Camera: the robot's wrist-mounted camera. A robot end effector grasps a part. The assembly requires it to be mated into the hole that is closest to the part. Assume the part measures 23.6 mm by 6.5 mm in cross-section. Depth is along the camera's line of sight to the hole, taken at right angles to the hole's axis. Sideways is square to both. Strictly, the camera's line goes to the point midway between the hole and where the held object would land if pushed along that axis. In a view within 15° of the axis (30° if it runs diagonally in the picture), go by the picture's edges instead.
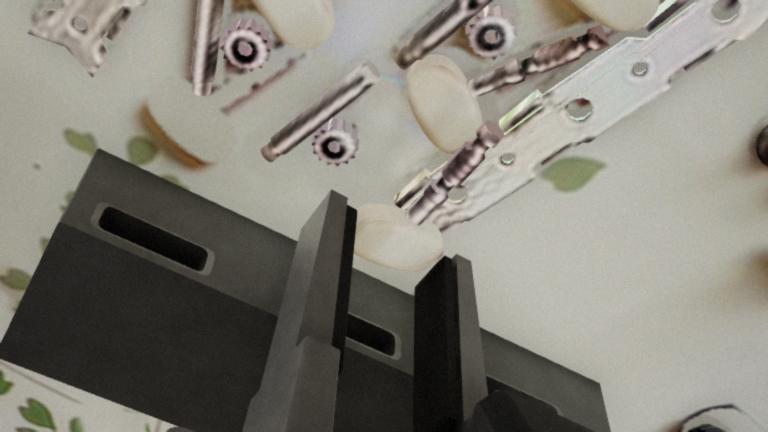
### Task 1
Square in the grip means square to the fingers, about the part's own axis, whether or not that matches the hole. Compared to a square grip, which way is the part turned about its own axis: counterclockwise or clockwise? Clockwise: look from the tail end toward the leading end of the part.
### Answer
Counterclockwise
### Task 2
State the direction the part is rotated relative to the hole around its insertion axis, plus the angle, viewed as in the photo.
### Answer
counterclockwise, 14°
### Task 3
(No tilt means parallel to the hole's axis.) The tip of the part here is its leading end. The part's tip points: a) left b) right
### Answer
a
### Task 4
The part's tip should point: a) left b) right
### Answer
b
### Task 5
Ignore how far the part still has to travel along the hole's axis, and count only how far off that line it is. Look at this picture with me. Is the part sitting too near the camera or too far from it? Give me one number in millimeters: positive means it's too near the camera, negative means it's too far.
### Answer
+3 mm
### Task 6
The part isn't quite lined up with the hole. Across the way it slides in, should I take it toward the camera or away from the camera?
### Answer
away
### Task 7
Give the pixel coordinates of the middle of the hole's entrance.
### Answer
(350, 326)
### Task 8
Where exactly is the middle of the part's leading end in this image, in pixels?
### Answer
(377, 257)
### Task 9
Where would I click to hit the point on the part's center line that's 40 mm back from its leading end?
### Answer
(488, 135)
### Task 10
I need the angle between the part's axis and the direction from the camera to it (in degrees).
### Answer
55 degrees
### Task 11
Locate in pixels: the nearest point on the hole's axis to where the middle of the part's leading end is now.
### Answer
(399, 266)
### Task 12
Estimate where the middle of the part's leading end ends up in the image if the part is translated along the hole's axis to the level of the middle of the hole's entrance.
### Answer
(329, 318)
